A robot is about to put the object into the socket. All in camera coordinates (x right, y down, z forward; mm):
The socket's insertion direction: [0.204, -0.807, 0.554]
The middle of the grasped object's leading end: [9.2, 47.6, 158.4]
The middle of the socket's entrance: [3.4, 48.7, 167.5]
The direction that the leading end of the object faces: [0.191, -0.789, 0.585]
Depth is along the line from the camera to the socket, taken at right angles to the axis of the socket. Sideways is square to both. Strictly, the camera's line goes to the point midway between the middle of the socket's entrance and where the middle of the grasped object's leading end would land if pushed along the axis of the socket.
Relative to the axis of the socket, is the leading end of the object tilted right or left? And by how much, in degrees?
Left, 1 deg
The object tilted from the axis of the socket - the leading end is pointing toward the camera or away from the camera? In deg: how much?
Away, 2 deg
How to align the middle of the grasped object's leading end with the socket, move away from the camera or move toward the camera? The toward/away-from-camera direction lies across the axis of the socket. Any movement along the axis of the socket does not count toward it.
Away
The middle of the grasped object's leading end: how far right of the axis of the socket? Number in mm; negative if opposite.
+6.4
